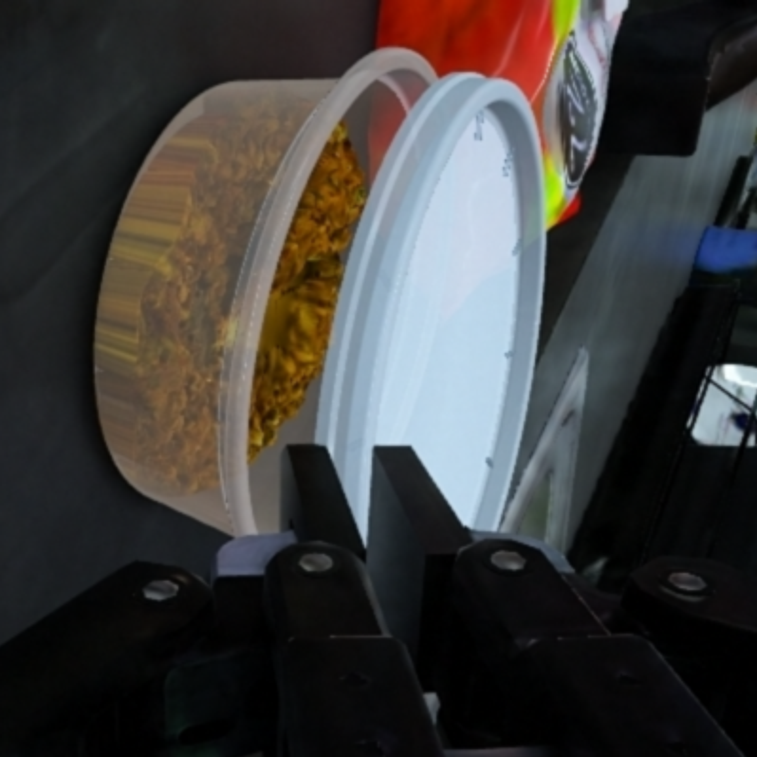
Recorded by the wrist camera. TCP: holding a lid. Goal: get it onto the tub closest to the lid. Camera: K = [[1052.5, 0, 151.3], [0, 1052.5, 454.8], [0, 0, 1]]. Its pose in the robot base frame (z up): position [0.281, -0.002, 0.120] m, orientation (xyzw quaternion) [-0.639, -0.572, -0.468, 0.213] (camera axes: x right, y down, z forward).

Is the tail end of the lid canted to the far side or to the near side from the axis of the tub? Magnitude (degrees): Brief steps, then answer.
Leading end at (430, 387)
10 mm back along its center line: (480, 395)
If it were straight, that would be at (479, 399)
The difference has a component of 0.2 px to the near side
At about 1.13 px/mm, that's 0.2 / 1.13 = 0.2 mm
Its tail end leans asin(0.2 / 10) = 1° that way, so its leading end points to the far side
Final answer: near side, 1 deg
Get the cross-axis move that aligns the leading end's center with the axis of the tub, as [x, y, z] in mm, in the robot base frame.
[-4.2, 15.2, 0.0]
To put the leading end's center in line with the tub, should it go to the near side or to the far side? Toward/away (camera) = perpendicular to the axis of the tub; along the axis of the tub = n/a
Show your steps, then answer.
Leading end at (430, 387), tub at (365, 334)
Gap along the axis ≈ 20.8 mm
Pushed straight on, it lands at (335, 364)
Its miss has a component of 21.1 px to the near side
Scale that way ≈ 1.55 px/mm
Offset = 21.1 / 1.55 = 13.6 mm
Final answer: far side
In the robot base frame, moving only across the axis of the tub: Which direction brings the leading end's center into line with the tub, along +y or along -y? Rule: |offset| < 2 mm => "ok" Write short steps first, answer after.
Move toward the bottom of the picture ≈ -7.8 mm, along [0.97, -0.25, 0.00]
Move to the far side ≈ 13.6 mm, along [0.25, 0.97, 0.00]
y: -7.8 × -0.25 + 13.6 × 0.97 = 15.1 mm
Final answer: +y
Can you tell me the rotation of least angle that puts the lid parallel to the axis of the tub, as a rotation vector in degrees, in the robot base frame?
[1, 5, 0]
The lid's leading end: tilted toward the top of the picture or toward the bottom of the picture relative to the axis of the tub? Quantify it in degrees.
down, 5 deg
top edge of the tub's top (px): (434, 63)
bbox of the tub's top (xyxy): [238, 52, 458, 586]
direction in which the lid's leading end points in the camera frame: [-0.85, -0.18, 0.49]
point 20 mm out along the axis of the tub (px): (453, 353)
